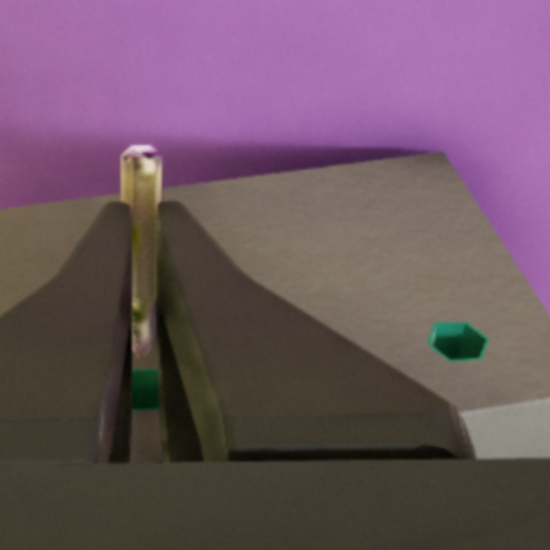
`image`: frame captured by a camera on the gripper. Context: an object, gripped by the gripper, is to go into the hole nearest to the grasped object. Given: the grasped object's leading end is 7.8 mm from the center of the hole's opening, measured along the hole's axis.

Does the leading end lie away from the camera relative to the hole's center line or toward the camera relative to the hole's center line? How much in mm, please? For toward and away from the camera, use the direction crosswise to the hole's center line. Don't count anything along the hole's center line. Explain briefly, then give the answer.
Leading end at [141, 356], hole at [144, 389]
Gap along the axis ≈ 7.8 mm
Pushed straight in, it lands at [139, 400]
Its miss has a component of 11.0 px toward the camera
Scale that way ≈ 5.32 px/mm
Offset = 11.0 / 5.32 = 2.1 mm
=> Toward, 2.1 mm

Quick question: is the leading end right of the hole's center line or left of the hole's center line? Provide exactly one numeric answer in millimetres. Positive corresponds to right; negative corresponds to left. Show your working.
Leading end at [141, 356], hole at [144, 389]
Gap along the axis ≈ 7.8 mm
Pushed straight in, it lands at [139, 400]
Its miss has a component of 4.3 px left
Scale that way ≈ 7.64 px/mm
Offset = 4.3 / 7.64 = 0.6 mm
=> -0.6

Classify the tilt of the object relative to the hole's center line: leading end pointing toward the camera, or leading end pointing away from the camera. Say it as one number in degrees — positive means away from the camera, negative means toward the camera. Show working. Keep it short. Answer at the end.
If it were straight, the object would be seen about 47° from end-on
It's seen about 55° from end-on
Its tail end leans 55 - 47 = 8° away from the camera, so its leading end points toward the camera
=> -8

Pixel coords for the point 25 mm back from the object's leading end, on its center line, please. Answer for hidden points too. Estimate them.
[141, 184]

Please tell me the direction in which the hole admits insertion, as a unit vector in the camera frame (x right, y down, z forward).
[-0.03, 0.76, 0.65]

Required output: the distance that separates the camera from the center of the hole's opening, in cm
22.0 cm

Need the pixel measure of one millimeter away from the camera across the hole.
5.3

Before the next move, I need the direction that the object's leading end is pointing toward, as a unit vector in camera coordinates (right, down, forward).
[-0.01, 0.84, 0.55]

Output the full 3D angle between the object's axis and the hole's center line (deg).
8°
